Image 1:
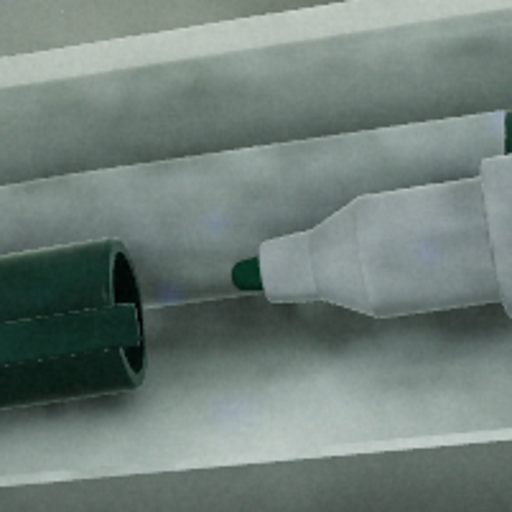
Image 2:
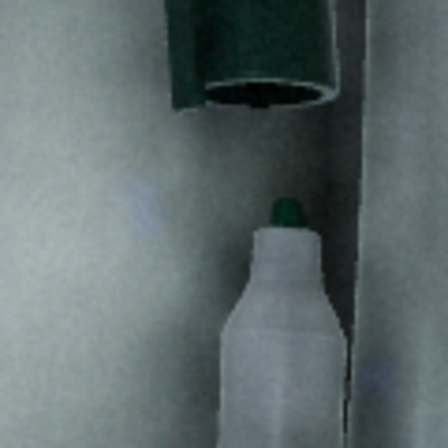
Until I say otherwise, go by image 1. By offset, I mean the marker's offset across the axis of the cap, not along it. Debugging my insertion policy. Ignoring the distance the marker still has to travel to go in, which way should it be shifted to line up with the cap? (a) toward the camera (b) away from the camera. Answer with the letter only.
a
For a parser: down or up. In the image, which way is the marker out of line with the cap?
up
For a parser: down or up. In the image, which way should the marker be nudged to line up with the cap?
down
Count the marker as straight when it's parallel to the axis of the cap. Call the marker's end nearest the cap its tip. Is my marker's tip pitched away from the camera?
Yes.
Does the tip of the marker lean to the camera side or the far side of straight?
It leans to the far side, by 5.1°.
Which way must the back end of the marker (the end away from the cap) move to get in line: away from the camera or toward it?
Away from the camera
